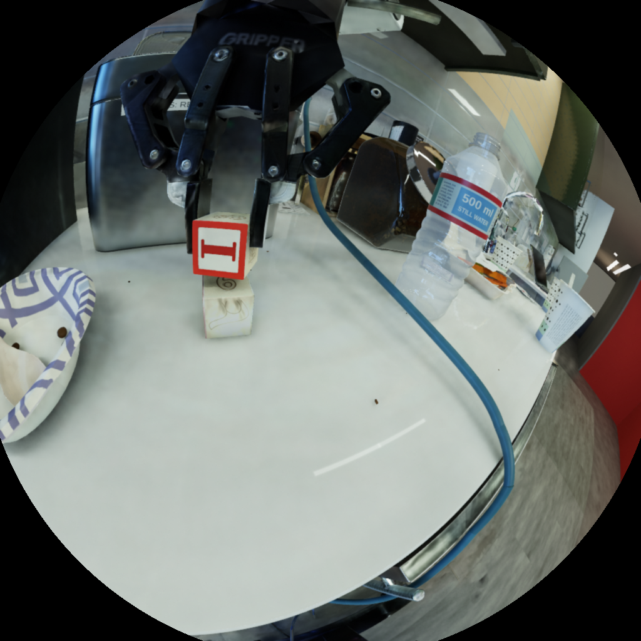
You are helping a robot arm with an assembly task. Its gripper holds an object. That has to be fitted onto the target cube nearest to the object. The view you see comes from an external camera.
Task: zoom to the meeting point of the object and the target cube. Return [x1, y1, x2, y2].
[160, 190, 290, 320]
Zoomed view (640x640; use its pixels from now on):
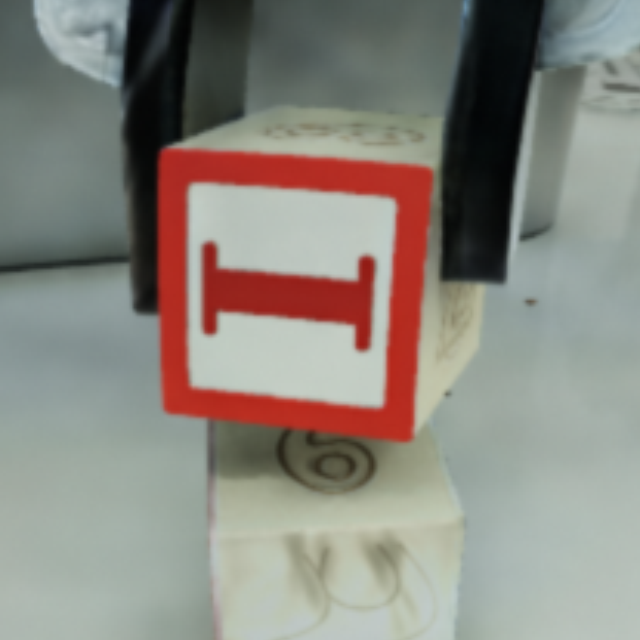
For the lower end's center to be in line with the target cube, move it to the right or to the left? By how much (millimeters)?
0.1 mm left
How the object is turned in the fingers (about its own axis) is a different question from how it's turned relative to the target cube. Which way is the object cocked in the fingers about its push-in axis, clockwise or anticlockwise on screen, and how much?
clockwise, 9°
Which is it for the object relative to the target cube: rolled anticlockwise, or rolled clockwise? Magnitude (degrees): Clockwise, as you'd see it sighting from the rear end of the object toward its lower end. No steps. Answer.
25° clockwise
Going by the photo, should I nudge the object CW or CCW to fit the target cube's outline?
Nudge it 25° CCW.
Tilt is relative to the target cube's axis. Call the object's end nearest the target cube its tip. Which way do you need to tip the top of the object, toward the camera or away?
toward
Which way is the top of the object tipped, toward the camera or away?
away
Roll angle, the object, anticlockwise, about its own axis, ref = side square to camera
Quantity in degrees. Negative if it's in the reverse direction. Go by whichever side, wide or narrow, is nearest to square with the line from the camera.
-20
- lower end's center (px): (330, 377)
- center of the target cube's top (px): (327, 456)
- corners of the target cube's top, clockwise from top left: (207, 401), (428, 394), (467, 521), (205, 535)
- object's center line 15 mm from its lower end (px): (334, 255)
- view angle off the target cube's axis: 58°
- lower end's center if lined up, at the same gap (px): (330, 377)
